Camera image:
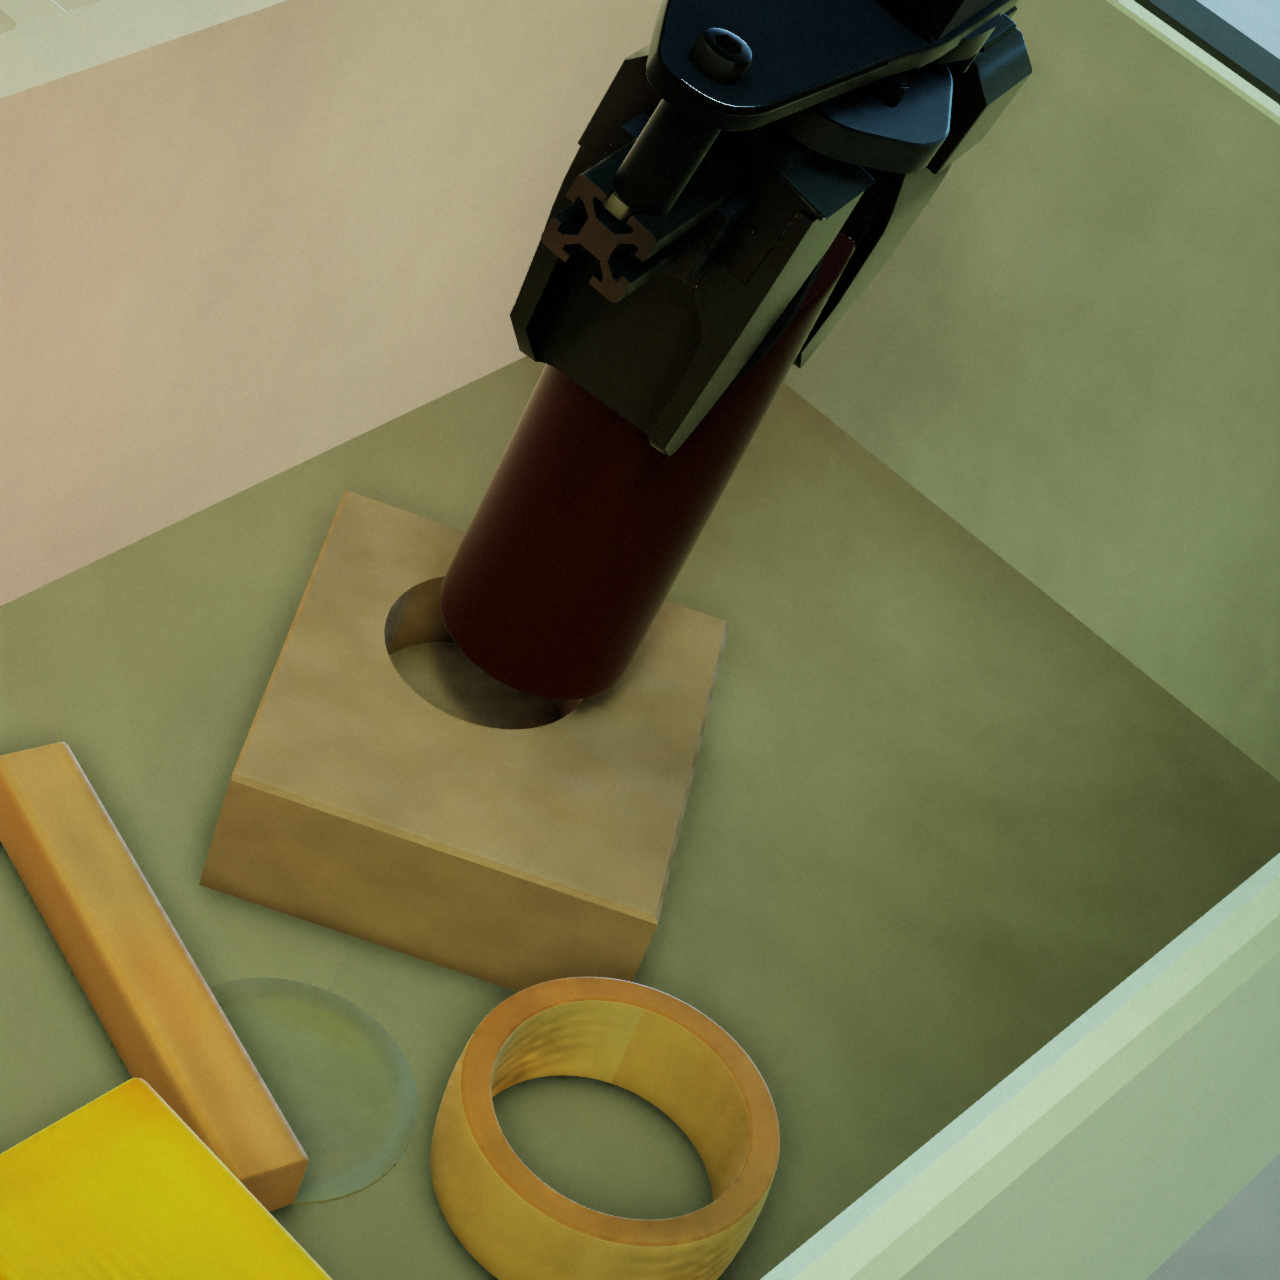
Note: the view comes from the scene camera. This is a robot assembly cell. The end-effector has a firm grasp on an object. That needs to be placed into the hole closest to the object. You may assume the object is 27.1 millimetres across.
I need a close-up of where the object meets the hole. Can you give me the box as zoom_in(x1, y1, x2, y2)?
zoom_in(200, 320, 760, 880)
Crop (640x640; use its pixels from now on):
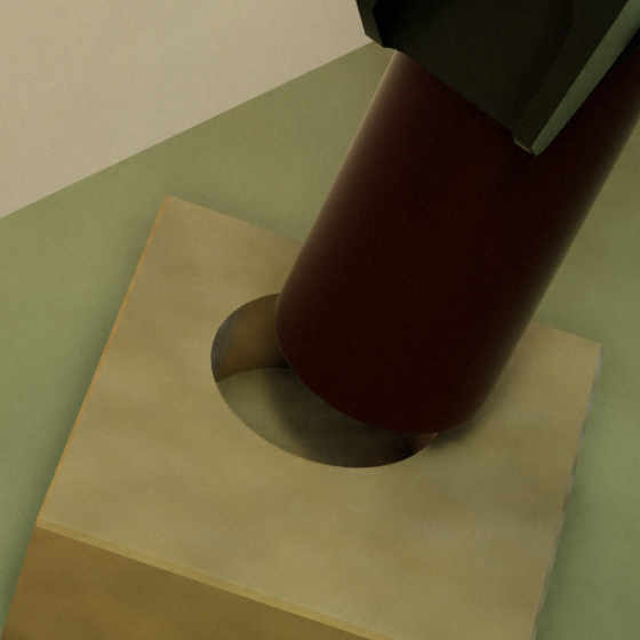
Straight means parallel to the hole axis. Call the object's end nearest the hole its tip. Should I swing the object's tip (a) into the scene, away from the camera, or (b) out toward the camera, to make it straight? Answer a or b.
a
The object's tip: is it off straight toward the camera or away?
Toward, by 2°.
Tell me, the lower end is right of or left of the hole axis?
right
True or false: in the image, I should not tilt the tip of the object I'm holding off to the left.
True
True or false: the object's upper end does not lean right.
false
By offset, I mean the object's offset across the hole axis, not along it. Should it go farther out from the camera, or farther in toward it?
Farther in toward the camera, 1.5 mm.
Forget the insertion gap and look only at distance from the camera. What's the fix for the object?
Move it toward the camera.
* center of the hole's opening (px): (330, 377)
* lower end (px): (382, 350)
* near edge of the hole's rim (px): (300, 457)
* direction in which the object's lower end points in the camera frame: [-0.37, 0.68, 0.64]
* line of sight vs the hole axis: 47°
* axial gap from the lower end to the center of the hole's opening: 5.5 mm
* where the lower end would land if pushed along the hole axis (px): (370, 383)
